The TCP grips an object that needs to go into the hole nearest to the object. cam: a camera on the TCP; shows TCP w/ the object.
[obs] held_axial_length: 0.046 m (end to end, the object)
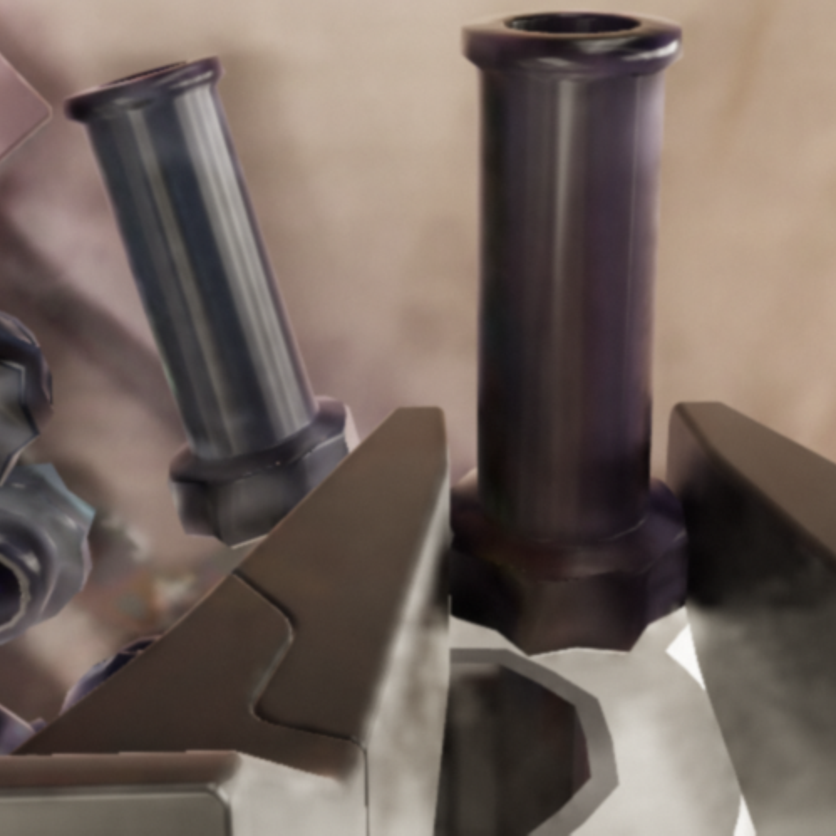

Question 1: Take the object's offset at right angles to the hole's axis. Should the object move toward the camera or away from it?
toward
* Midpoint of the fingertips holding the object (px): (534, 464)
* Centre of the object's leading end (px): (561, 589)
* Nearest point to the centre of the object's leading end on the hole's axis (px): (459, 632)
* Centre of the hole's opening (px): (458, 744)
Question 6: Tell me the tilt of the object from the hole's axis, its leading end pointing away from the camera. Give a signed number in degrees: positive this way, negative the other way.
0
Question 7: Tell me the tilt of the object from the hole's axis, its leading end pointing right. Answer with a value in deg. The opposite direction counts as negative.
1
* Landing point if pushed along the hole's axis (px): (558, 696)
